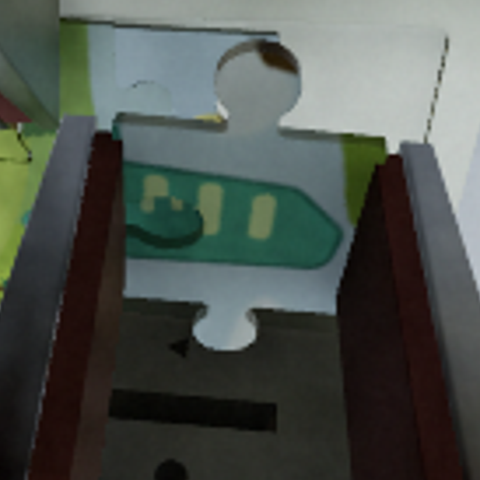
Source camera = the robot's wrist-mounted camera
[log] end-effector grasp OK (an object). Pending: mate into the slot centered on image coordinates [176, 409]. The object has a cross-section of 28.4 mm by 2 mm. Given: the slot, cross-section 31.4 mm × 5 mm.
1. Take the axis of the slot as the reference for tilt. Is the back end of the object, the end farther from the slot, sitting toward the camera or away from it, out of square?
Away from it
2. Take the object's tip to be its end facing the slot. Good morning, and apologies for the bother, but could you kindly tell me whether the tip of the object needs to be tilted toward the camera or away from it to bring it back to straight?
Away
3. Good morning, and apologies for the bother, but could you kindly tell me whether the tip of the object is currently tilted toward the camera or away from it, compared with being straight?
Toward
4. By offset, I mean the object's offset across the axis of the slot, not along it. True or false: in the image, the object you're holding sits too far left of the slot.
False
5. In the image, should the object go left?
Yes
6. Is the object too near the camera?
No
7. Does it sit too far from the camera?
Yes.
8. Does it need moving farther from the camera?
No.
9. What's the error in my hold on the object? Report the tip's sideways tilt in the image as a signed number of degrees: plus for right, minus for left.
4°
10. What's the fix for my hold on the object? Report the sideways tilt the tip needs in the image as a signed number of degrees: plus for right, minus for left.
-4°
